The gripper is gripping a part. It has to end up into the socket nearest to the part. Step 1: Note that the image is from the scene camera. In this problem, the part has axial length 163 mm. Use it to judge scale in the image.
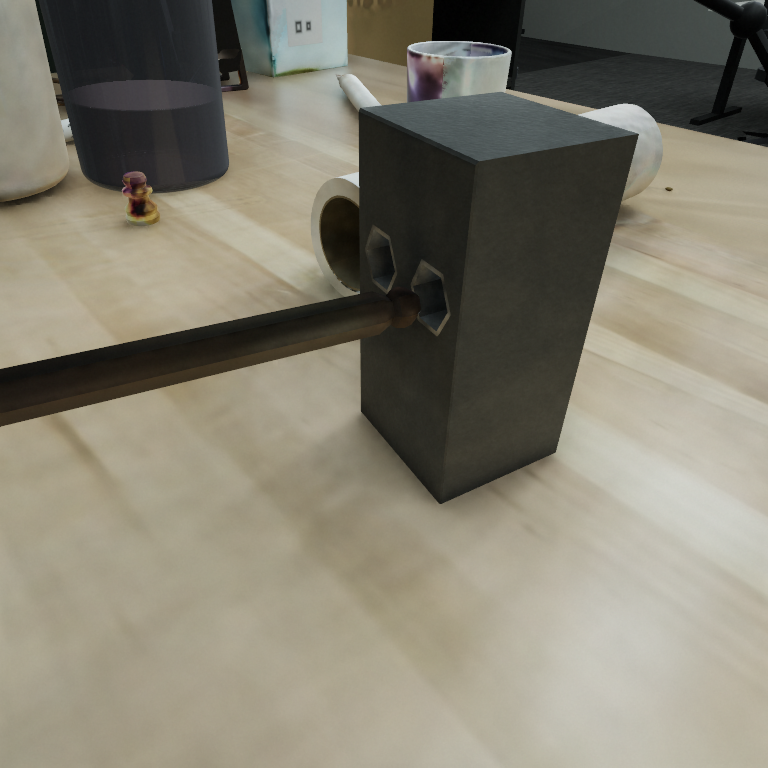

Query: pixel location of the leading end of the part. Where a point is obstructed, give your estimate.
(414, 304)

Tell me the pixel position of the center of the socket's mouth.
(429, 298)

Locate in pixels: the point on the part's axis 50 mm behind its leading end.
(209, 350)

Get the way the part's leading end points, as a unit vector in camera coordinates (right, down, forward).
[0.86, -0.25, 0.46]

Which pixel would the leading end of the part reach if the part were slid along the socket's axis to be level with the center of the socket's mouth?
(421, 302)

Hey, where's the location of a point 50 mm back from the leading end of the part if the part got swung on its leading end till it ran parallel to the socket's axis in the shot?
(210, 361)

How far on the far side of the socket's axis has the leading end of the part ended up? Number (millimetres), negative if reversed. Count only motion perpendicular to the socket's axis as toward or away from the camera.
4.0

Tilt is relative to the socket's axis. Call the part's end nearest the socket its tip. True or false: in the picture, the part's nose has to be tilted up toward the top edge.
True

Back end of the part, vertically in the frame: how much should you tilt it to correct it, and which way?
3°, down

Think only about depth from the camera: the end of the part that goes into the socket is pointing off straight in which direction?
Away from the camera
